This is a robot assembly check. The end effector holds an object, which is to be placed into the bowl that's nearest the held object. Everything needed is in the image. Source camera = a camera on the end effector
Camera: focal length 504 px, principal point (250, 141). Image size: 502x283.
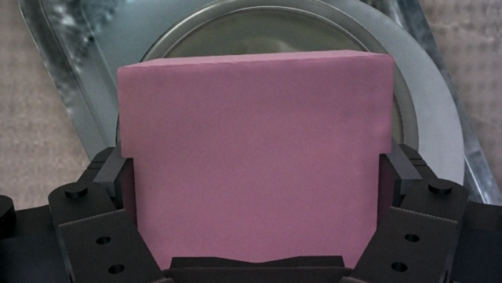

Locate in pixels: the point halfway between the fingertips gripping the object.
(256, 159)
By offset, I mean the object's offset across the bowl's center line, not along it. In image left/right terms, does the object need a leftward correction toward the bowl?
No
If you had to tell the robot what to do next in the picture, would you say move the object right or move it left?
I'd say move it right.
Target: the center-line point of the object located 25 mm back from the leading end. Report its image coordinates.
(254, 166)
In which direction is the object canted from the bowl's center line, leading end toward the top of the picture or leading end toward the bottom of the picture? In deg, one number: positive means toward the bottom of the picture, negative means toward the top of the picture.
-9.3
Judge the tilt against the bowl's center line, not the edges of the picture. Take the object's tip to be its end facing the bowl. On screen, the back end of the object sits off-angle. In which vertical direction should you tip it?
Up
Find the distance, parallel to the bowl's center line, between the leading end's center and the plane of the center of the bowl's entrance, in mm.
Can't tell exactly when looking along the axis: about 17 to 40 mm. A look from the side would help.
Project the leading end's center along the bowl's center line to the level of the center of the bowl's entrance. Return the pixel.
(248, 145)
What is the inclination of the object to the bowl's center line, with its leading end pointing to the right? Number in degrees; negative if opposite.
3.7
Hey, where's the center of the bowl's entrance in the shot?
(270, 145)
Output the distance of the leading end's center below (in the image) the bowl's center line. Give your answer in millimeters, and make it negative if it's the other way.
0.0
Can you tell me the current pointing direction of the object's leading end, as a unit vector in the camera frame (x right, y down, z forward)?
[0.00, -0.20, 0.98]
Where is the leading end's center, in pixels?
(254, 149)
